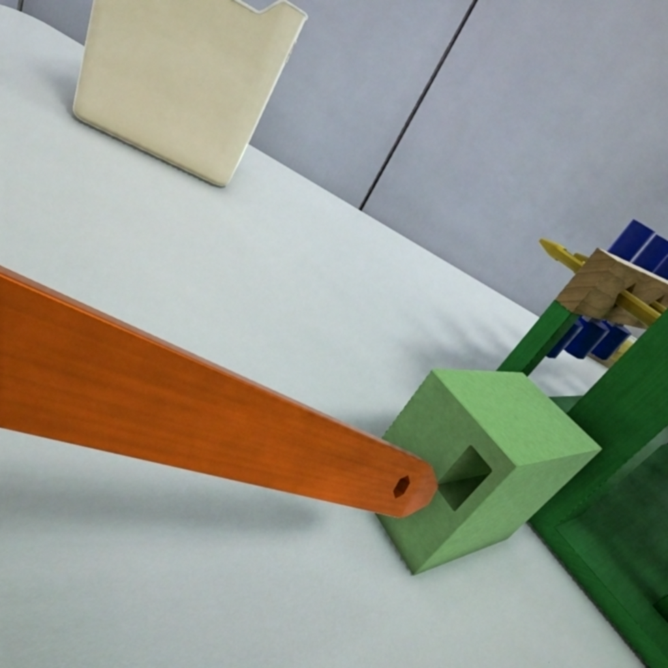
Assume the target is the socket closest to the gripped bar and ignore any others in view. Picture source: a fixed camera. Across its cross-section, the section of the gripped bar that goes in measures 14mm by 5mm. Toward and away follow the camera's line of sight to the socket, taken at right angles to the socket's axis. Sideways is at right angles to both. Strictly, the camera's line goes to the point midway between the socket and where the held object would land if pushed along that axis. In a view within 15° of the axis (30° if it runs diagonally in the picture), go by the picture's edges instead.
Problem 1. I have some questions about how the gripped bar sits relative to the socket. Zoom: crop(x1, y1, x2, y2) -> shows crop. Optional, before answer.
crop(280, 348, 600, 668)
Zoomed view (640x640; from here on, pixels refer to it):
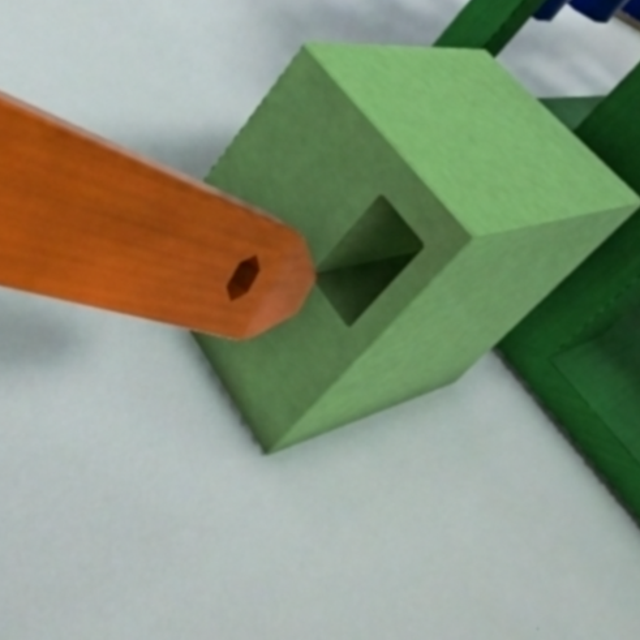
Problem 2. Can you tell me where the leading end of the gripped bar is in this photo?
[303, 292]
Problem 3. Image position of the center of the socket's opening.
[364, 261]
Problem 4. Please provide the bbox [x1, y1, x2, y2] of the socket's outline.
[309, 192, 426, 329]
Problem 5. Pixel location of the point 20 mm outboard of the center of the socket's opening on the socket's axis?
[274, 280]
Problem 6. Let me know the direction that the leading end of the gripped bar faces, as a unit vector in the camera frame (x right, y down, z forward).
[0.56, 0.38, 0.73]
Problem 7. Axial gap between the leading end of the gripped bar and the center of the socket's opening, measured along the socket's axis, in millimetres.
19 mm
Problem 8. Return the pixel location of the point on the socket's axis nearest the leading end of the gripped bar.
[281, 278]
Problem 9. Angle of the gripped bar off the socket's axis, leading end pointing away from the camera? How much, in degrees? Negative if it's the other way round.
17.3
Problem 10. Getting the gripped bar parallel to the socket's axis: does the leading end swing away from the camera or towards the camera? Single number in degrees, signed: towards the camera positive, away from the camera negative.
17.3
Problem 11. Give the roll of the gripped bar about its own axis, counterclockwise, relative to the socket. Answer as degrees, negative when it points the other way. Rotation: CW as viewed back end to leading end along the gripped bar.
21.2
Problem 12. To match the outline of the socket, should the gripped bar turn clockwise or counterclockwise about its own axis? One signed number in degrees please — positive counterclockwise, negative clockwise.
-21.2
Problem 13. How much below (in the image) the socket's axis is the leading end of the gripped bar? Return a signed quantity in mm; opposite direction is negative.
2
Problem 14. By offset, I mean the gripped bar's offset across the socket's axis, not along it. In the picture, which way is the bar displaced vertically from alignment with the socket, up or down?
Down
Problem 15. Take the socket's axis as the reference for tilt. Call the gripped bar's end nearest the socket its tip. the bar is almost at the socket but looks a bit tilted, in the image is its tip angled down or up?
its tip is angled down.
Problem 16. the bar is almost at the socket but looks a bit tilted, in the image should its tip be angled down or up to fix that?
its tip should be angled up.
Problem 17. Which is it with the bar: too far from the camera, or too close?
Too close to the camera, 3 mm.
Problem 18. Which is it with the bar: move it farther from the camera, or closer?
Move it farther from the camera, 3 mm.
